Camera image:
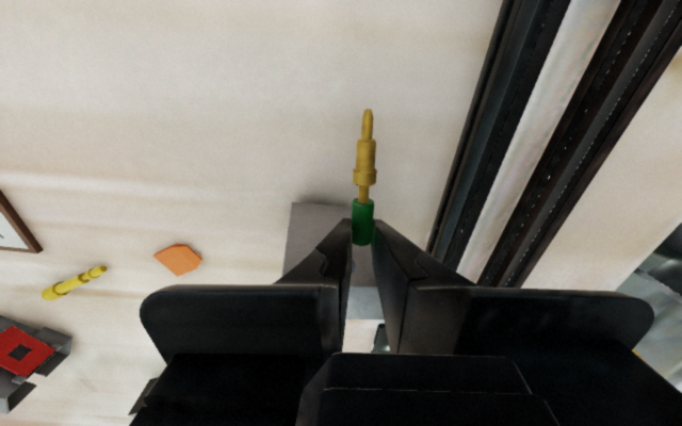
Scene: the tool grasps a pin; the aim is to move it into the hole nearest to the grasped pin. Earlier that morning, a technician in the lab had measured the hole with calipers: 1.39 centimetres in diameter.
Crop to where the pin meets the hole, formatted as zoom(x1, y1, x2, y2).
zoom(260, 150, 470, 360)
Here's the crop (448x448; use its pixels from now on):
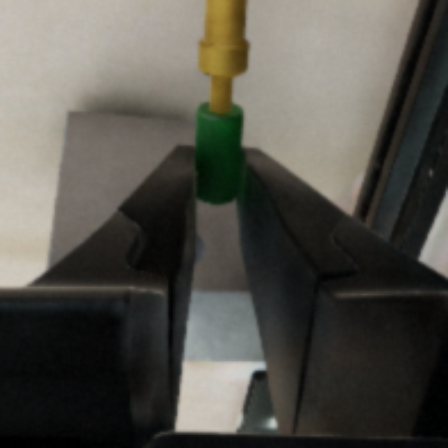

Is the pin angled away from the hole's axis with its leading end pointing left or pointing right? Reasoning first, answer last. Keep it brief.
Leading end at [215, 194]
30 mm back along its center line: [222, 60]
If it were straight, that would be at [250, 69]
The difference has a component of 28.9 px left
At about 5.34 px/mm, that's 28.9 / 5.34 = 5.4 mm
Its back end leans asin(5.4 / 30) = 10° that way, so its leading end points right
Answer: Right

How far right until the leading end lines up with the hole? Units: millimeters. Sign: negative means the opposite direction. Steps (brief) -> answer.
Leading end at [215, 194], hole at [177, 244]
Gap along the axis ≈ 22.3 mm
Pushed straight in, it lands at [195, 265]
Its miss has a component of 22.5 px right
Scale that way ≈ 4.13 px/mm
Offset = 22.5 / 4.13 = 5.4 mm
Answer: -5.4

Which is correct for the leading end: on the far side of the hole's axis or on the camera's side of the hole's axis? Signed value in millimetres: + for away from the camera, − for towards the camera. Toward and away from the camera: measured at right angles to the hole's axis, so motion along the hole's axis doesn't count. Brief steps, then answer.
Leading end at [215, 194], hole at [177, 244]
Gap along the axis ≈ 22.3 mm
Pushed straight in, it lands at [195, 265]
Its miss has a component of 15.7 px towards the camera
Scale that way ≈ 2.95 px/mm
Offset = 15.7 / 2.95 = 5.3 mm
Answer: -5.3
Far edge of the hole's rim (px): [182, 226]
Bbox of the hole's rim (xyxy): [149, 225, 205, 266]
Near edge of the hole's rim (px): [171, 264]
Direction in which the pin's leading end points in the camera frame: [-0.01, 0.90, 0.44]
